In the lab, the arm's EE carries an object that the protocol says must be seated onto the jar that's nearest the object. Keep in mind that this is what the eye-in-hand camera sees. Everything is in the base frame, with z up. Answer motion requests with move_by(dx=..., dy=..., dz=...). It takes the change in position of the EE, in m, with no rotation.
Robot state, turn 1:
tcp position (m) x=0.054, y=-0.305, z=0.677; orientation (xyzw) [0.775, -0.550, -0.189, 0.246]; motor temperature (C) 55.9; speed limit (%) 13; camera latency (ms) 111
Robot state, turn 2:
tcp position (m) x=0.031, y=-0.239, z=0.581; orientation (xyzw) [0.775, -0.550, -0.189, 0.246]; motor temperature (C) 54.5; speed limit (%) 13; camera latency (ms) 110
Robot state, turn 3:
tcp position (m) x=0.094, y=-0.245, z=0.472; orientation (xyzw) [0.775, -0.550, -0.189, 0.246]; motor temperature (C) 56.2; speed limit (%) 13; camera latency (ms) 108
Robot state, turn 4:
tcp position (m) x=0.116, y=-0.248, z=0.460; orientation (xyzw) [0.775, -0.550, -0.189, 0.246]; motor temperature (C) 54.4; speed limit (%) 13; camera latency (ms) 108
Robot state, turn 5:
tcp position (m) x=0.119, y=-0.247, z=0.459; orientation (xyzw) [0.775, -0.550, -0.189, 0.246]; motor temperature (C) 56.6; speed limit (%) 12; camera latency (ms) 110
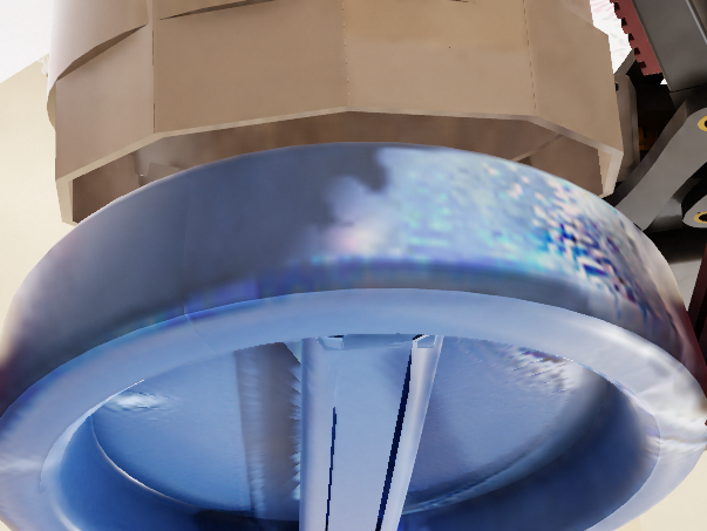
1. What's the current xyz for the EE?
x=0.119, y=-0.247, z=0.459
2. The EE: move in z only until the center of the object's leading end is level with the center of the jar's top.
move_by(dx=0.000, dy=0.000, dz=-0.023)
